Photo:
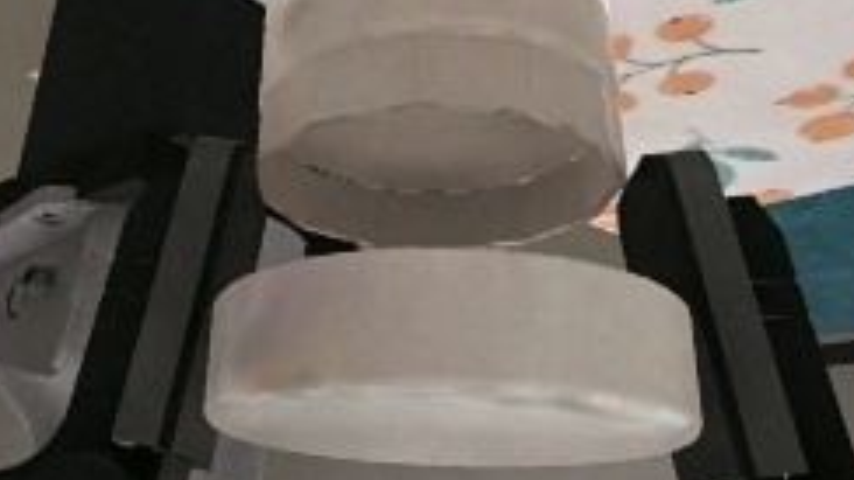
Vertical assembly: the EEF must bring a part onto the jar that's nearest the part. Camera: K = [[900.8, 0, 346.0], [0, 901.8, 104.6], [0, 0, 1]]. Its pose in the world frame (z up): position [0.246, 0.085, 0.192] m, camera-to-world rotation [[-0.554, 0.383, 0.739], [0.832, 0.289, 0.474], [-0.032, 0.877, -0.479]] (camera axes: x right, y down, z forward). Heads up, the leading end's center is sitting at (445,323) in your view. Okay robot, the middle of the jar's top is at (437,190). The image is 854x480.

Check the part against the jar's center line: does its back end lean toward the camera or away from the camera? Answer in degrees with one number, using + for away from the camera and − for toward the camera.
0.6

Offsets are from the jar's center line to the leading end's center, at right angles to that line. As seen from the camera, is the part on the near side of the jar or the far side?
near

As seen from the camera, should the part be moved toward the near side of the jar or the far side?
far

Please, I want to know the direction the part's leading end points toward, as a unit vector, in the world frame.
[-0.02, 0.00, -1.00]

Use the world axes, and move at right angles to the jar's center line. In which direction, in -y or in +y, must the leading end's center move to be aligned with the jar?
+y

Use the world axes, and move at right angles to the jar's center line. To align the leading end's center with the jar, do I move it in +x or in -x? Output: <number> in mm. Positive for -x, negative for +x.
-3.0

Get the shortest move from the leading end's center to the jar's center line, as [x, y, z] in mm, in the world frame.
[3.0, 1.6, 0.0]

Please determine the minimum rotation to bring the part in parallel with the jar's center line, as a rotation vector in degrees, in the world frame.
[0, -1, 0]

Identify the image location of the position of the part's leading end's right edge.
(683,327)

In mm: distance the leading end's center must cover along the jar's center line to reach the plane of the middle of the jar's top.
18.6 mm

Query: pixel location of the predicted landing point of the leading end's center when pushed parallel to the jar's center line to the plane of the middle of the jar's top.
(442,179)
